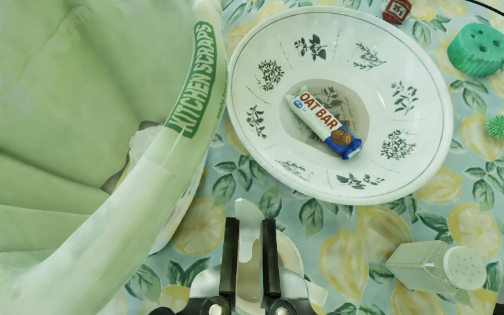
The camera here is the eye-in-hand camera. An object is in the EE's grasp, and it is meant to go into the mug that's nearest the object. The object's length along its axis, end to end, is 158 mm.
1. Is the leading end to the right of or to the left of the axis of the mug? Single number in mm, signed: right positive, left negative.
-17.9
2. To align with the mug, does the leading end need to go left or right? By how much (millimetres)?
Right, 17.9 mm
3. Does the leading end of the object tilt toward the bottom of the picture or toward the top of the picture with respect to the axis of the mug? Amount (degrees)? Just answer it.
Down, 8 degrees
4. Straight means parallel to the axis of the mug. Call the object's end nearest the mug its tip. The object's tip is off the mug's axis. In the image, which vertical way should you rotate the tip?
Up
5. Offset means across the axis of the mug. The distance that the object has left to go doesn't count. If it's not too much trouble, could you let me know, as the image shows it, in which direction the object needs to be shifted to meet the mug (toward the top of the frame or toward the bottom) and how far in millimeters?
Toward the bottom of the frame, 7.3 mm
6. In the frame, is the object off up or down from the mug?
up
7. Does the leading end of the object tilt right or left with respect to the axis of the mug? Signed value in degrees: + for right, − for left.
0
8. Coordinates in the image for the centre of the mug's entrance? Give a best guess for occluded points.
(261, 270)
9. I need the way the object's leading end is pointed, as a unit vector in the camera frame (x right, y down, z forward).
[-0.05, 0.51, 0.86]
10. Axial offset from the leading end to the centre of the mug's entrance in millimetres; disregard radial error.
Can't tell exactly when looking along the axis: roughly 0 to 17 mm. A side view would help.
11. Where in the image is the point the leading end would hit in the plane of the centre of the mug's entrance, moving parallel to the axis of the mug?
(243, 261)
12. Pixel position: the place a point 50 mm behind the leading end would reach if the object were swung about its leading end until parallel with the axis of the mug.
(244, 260)
